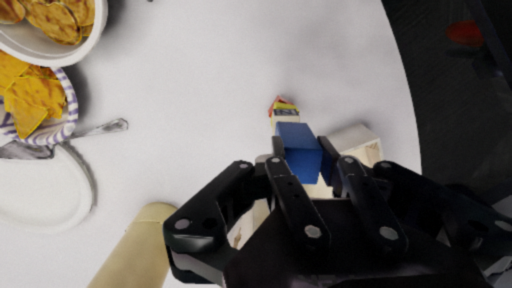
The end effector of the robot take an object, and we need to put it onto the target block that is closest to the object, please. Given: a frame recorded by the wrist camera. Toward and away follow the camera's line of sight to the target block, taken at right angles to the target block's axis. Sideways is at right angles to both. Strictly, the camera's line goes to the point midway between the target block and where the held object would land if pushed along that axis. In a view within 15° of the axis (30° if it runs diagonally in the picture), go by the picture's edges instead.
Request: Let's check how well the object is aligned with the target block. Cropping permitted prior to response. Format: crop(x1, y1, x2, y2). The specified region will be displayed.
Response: crop(220, 90, 340, 210)
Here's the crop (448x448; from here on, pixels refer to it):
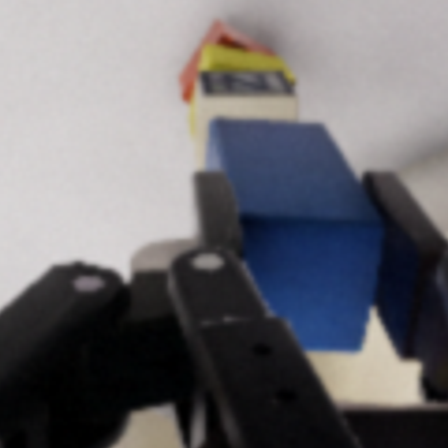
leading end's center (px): (260, 173)
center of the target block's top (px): (248, 140)
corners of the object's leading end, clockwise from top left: (208, 115), (326, 122), (309, 227), (197, 220)
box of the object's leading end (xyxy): [197, 115, 326, 227]
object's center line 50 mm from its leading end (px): (293, 267)
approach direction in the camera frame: [0.01, -0.41, 0.91]
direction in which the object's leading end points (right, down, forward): [0.01, -0.41, 0.91]
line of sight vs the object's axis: 24 degrees
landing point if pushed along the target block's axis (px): (239, 114)
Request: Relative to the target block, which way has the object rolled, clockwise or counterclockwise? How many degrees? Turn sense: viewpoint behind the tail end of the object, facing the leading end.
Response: clockwise, 4 degrees
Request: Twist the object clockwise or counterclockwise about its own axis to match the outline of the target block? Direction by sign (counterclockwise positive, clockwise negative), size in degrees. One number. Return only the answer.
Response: 4
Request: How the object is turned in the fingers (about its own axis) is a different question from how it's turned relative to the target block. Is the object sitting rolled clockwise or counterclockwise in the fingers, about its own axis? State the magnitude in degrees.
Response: clockwise, 4 degrees
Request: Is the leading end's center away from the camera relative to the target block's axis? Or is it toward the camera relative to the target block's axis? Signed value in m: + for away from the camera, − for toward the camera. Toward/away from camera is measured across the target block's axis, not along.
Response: -0.009
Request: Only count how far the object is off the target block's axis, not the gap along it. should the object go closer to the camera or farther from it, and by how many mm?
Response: farther from the camera, 9 mm
